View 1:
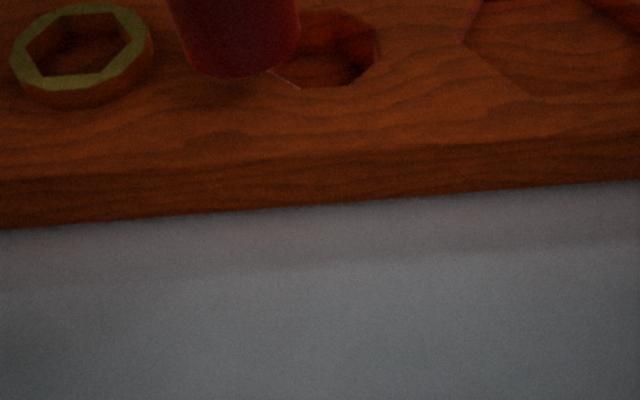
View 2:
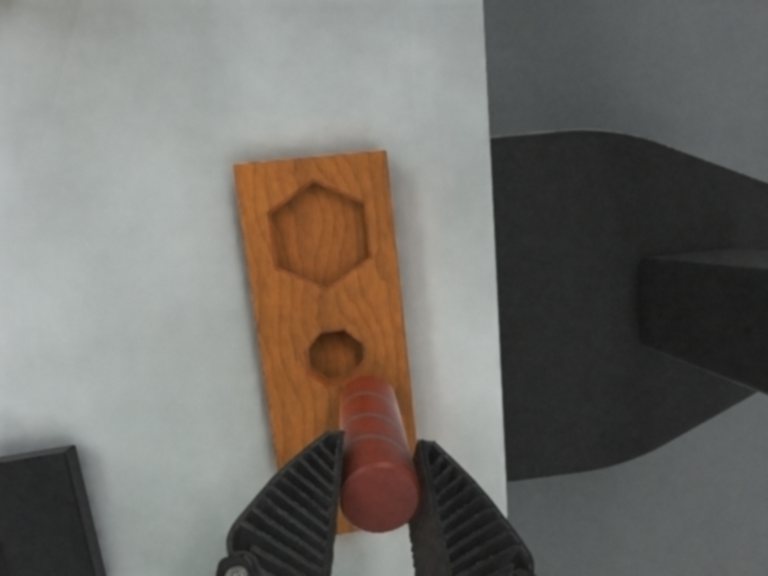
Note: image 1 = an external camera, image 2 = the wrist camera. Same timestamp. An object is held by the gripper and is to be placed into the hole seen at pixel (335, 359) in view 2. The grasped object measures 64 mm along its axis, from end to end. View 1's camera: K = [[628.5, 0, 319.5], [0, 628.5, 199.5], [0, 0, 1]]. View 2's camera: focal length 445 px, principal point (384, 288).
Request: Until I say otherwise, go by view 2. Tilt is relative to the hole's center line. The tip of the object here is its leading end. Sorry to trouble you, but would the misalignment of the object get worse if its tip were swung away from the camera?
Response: No
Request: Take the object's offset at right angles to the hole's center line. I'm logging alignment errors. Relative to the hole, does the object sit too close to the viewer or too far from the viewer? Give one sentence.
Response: It sits too far from the viewer.
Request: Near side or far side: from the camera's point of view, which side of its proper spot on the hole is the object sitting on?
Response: Far side
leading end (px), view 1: (243, 41)
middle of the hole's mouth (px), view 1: (320, 46)
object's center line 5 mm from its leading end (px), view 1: (237, 21)
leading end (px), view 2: (367, 400)
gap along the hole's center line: 12.6 mm
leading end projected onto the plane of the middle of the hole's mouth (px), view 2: (366, 390)
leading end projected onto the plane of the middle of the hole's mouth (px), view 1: (251, 87)
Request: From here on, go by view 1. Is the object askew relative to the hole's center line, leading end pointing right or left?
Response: right
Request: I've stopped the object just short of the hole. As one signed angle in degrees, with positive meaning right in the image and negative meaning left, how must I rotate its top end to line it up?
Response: 5.6°
